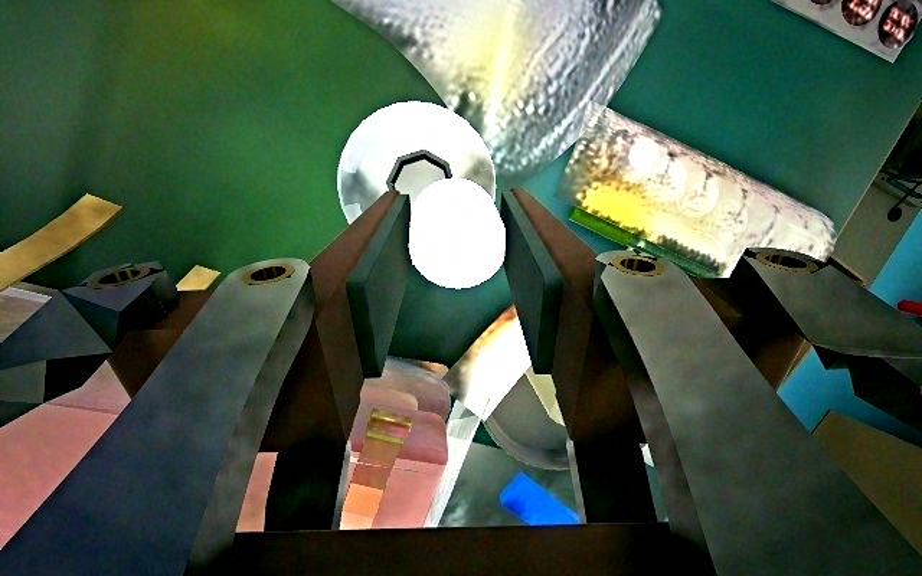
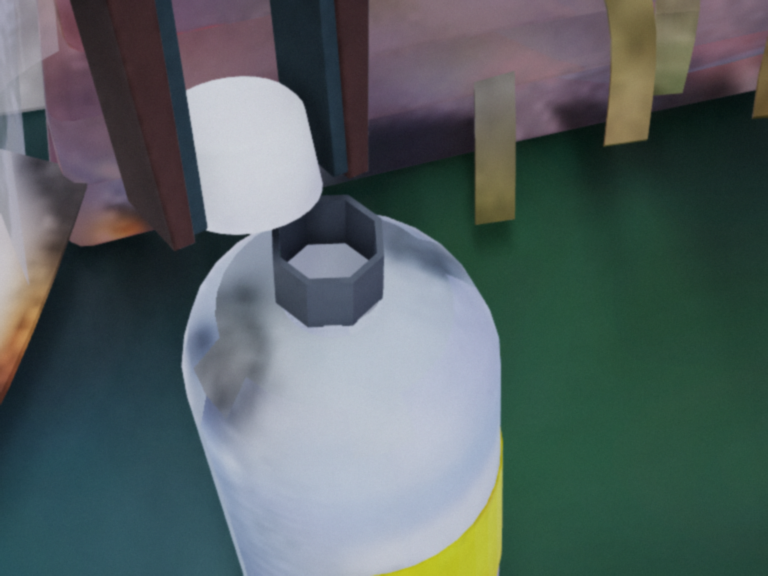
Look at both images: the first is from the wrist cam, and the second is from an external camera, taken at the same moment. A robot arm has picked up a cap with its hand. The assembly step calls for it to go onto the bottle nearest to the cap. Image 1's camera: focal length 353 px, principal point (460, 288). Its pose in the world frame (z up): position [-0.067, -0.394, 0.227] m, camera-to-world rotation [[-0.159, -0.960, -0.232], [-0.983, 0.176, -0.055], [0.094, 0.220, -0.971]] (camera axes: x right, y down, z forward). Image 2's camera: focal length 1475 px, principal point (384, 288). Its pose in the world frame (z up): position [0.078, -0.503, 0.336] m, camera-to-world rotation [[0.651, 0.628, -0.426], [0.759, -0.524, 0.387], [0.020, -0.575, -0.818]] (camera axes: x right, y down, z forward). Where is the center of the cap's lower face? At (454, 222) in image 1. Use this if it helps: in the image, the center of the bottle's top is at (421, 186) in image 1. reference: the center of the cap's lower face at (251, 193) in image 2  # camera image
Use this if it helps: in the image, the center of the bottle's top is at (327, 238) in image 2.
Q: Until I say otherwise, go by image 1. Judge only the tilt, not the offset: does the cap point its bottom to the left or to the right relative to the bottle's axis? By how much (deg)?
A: 4° right

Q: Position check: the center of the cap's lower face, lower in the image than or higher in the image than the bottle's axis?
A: Lower

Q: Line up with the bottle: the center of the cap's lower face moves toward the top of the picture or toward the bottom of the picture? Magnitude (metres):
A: 0.0116 m up

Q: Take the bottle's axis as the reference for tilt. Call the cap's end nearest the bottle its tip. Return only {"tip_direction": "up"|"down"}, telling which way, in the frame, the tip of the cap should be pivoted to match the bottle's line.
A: {"tip_direction": "down"}

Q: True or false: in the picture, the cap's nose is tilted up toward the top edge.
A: True
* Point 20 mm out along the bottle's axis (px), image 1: (420, 181)
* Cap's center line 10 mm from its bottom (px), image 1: (454, 234)
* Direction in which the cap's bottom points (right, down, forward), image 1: [-0.03, -0.52, 0.85]
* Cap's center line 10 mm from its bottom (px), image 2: (243, 149)
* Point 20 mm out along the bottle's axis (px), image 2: (326, 173)
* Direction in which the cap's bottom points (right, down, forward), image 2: [0.09, 0.80, 0.60]
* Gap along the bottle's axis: 0.0083 m
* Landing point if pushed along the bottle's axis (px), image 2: (253, 219)
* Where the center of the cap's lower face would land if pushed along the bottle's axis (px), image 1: (452, 221)

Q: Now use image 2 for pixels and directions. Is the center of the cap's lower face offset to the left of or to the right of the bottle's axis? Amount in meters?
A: 0.0146 m left

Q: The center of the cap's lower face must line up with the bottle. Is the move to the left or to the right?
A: Right
